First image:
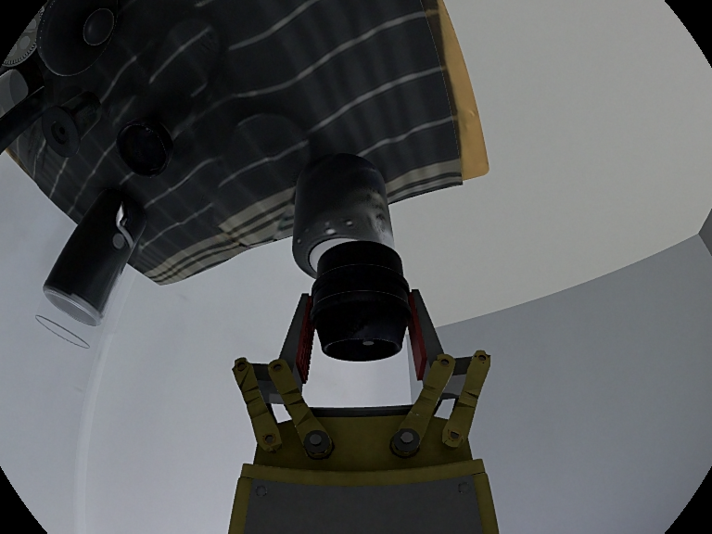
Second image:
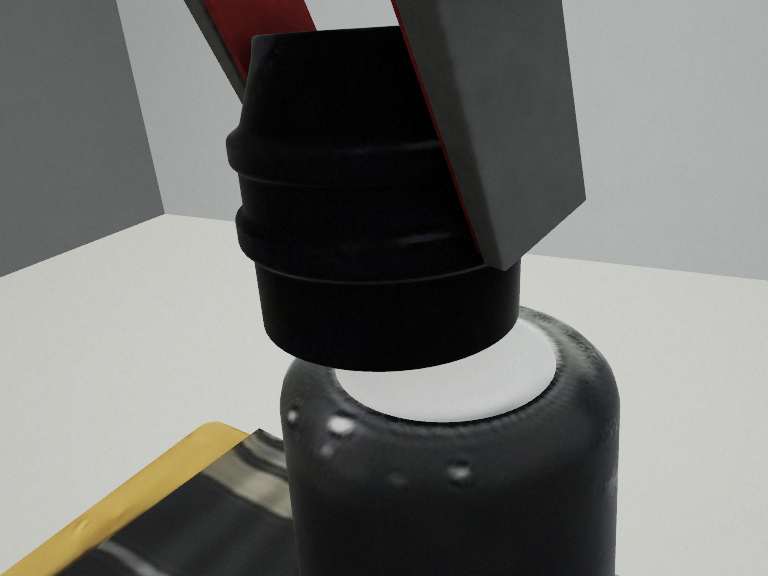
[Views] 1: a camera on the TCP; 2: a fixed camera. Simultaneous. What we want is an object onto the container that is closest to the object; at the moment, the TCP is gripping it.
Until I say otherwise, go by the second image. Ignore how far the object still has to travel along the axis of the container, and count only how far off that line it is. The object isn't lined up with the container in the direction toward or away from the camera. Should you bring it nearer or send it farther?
Nearer
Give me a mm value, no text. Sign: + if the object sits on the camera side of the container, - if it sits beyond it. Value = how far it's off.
-7
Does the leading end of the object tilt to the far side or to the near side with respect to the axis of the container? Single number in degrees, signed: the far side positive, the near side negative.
-1
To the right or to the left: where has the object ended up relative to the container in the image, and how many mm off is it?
To the left, 11 mm
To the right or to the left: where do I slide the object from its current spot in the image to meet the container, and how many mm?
To the right, 11 mm
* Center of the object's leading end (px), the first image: [359, 267]
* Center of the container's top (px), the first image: [343, 261]
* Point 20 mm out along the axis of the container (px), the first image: [342, 284]
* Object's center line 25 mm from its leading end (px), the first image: [360, 298]
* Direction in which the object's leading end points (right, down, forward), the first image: [-0.01, -0.82, 0.57]
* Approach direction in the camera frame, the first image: [0.00, -0.81, 0.59]
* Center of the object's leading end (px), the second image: [390, 308]
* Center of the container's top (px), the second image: [441, 354]
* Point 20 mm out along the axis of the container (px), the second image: [438, 275]
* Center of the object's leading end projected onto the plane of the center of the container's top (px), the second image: [393, 342]
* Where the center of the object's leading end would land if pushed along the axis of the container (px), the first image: [359, 256]
